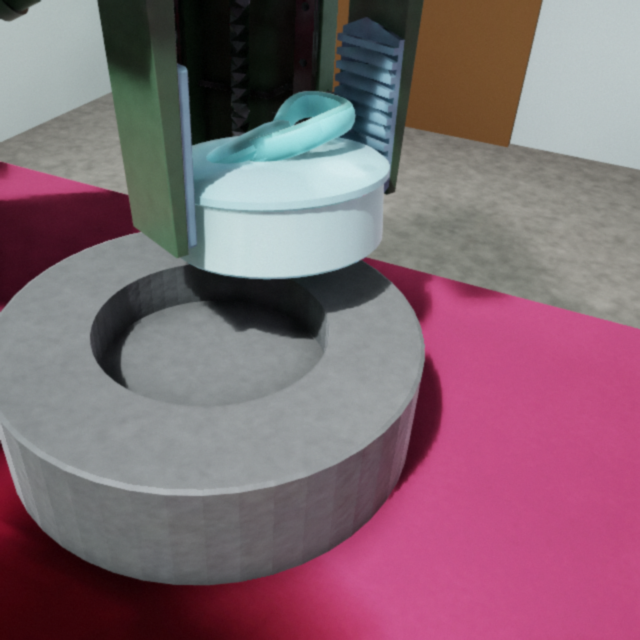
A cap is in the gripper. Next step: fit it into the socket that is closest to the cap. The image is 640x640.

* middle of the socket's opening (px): [212, 324]
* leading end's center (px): [277, 236]
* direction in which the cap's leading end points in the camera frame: [0.01, 0.88, 0.47]
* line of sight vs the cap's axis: 68.7 degrees
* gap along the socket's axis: 13.2 mm
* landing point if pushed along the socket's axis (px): [276, 272]

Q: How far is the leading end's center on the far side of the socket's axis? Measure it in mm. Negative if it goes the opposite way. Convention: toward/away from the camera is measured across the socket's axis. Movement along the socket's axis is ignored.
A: 27.3

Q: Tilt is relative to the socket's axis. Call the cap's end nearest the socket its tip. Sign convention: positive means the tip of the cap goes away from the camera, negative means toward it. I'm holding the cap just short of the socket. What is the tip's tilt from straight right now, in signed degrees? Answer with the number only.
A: -8.4

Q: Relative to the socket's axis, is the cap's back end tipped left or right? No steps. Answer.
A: left

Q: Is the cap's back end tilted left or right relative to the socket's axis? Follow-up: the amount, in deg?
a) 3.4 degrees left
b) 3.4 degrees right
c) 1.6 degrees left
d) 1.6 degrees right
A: a

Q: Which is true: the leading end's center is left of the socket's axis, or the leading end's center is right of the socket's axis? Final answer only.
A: right

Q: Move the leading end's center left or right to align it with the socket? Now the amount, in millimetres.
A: left, 19.0 mm
